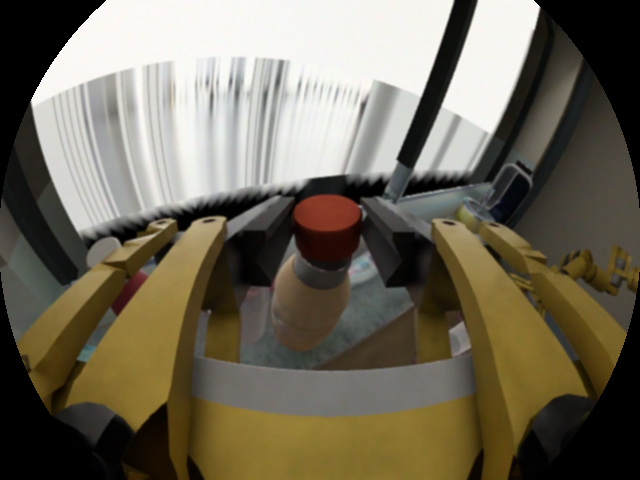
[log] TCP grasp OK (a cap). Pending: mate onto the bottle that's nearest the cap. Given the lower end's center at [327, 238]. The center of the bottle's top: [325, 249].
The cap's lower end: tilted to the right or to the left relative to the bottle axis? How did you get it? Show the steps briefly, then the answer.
Lower end at [327, 238]
20 mm back along its center line: [327, 210]
If it were straight, that would be at [335, 212]
The difference has a component of 9.1 px to the left
At about 1.8 px/mm, that's 9.1 / 1.8 = 5.1 mm
Its rear end leans asin(5.1 / 20) = 15° that way, so its lower end points to the right
Answer: right
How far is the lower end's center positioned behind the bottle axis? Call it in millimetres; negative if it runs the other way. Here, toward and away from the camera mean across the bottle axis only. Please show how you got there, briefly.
Lower end at [327, 238], bottle at [325, 249]
Gap along the axis ≈ 6.3 mm
Pushed straight on, it lands at [325, 245]
Its miss has a component of 4.3 px away from the viewer
Scale that way ≈ 1.14 px/mm
Offset = 4.3 / 1.14 = 3.8 mm
Answer: 3.8
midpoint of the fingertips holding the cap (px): [327, 213]
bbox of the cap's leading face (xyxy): [294, 219, 360, 261]
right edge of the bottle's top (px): [353, 259]
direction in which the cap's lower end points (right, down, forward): [0.03, 0.76, 0.65]
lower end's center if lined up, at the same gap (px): [328, 242]
